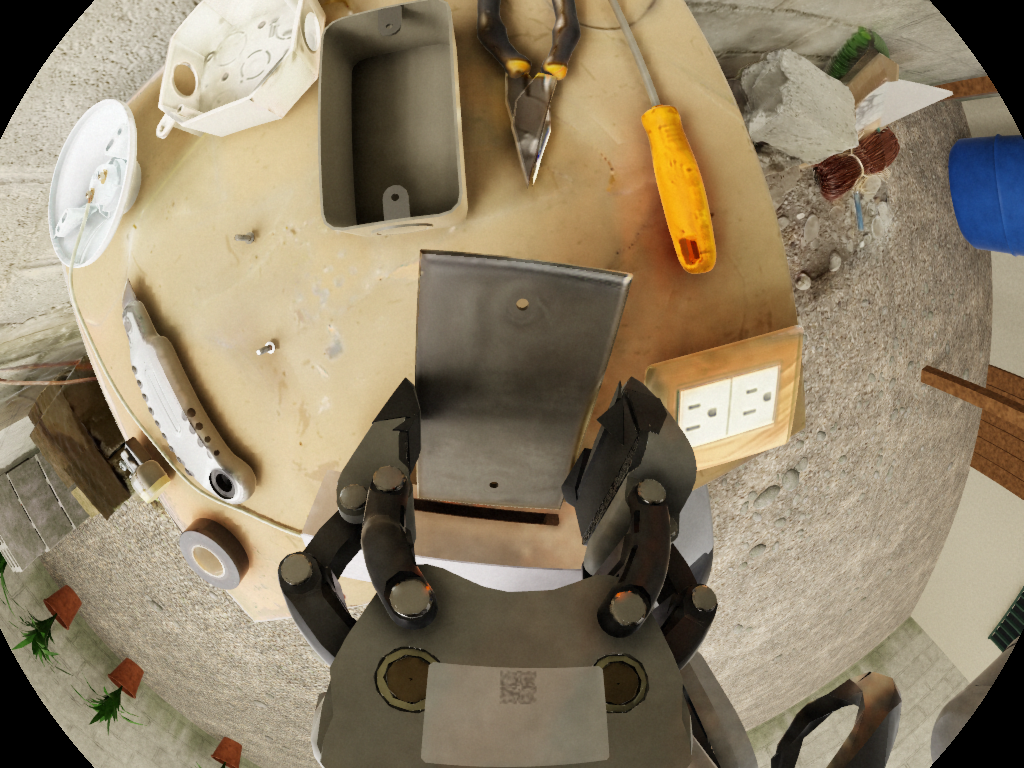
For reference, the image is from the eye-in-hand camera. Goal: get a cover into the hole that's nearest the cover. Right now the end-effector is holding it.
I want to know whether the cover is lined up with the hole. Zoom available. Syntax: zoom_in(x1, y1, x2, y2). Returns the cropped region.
zoom_in(280, 210, 720, 650)
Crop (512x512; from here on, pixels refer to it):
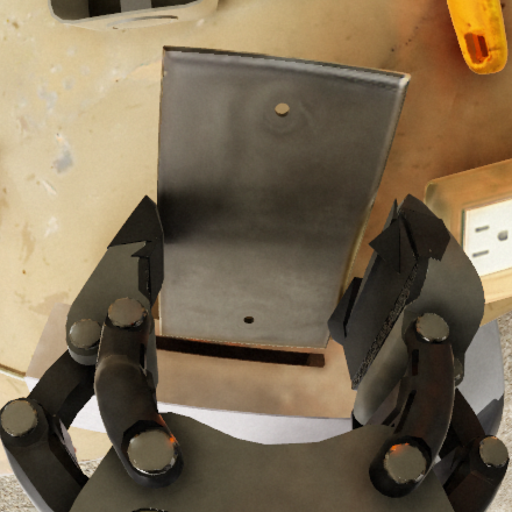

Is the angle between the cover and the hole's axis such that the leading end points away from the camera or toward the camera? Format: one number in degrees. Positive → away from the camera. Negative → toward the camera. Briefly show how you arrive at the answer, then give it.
If it were straight, the cover would be seen about 39° from end-on
It's seen about 40° from end-on
Its rear end leans 40 - 39 = 1° away from the camera, so its leading end points toward the camera
Answer: -1

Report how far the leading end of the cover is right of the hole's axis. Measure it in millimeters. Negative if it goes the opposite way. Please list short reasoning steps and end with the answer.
Leading end at (243,342), hole at (226,351)
Gap along the axis ≈ 8.6 mm
Pushed straight in, it lands at (240,355)
Its miss has a component of 14.9 px right
Scale that way ≈ 2.48 px/mm
Offset = 14.9 / 2.48 = 6.0 mm
Answer: 6.0

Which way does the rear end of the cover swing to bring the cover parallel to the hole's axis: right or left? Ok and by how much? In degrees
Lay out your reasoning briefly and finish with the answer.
Leading end at (243,342)
50 mm back along its center line: (261,242)
If it were straight, that would be at (266,245)
The difference has a component of 5.7 px left
At about 3.13 px/mm, that's 5.7 / 3.13 = 1.8 mm
Its rear end leans asin(1.8 / 50) = 2° that way, so its leading end points right
Answer: Right, 2 degrees

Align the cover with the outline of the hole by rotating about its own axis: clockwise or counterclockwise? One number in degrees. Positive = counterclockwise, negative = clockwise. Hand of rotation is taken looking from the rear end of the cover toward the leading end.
0
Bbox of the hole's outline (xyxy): [139, 334, 310, 365]
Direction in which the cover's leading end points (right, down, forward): [-0.15, 0.84, 0.53]
